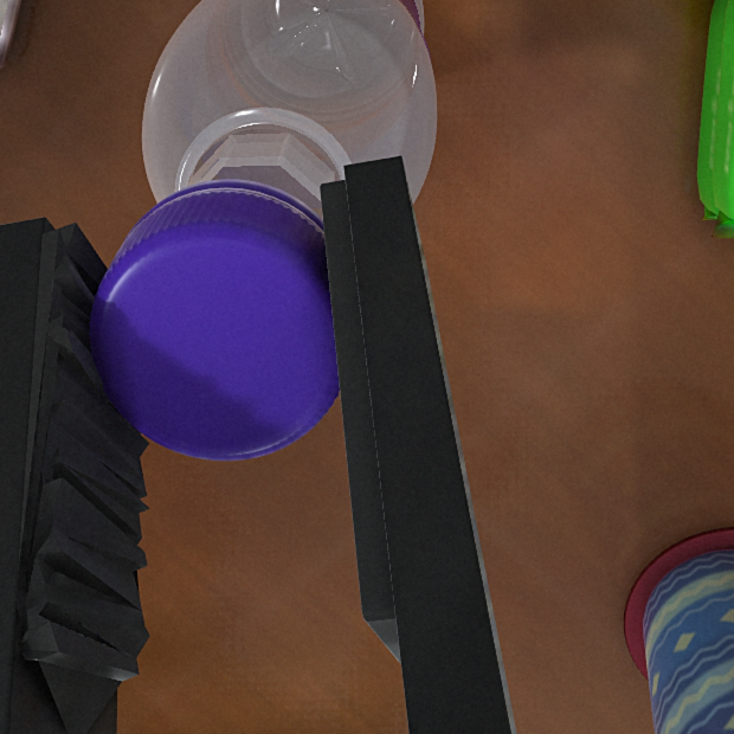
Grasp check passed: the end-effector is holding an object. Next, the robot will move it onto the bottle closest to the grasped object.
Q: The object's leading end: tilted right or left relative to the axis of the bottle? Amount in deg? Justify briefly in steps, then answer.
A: Leading end at x=234, y=289
10 mm back along its center line: x=224, y=324
If it were straight, that would be at x=223, y=323
The difference has a component of 1.1 px right
At about 8.52 px/mm, that's 1.1 / 8.52 = 0.1 mm
Its tail end leans asin(0.1 / 10) = 1° that way, so its leading end points left
So: 1 deg left

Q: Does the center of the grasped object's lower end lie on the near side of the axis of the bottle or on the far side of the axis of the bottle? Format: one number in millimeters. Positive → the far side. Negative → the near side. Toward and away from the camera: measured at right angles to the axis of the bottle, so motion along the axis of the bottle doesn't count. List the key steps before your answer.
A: Leading end at x=234, y=289, bottle at x=255, y=230
Gap along the axis ≈ 27.5 mm
Pushed straight on, it lands at x=258, y=216
Its miss has a component of 14.4 px to the near side
Scale that way ≈ 6.2 px/mm
Offset = 14.4 / 6.2 = 2.3 mm
So: -2.3

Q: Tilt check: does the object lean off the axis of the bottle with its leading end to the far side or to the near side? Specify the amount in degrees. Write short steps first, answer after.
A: Leading end at x=234, y=289
10 mm back along its center line: x=224, y=324
If it were straight, that would be at x=223, y=323
The difference has a component of 0.8 px to the far side
At about 7.76 px/mm, that's 0.8 / 7.76 = 0.1 mm
Its tail end leans asin(0.1 / 10) = 1° that way, so its leading end points to the near side
So: 1 deg to the near side
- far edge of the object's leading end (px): x=202, y=389
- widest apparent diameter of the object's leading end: 236 px
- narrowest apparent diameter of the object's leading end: 214 px
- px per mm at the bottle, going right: 6.6
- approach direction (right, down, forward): [0.08, -0.26, 0.96]
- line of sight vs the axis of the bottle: 21 deg
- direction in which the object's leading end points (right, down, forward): [0.07, -0.28, 0.96]
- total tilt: 1 deg
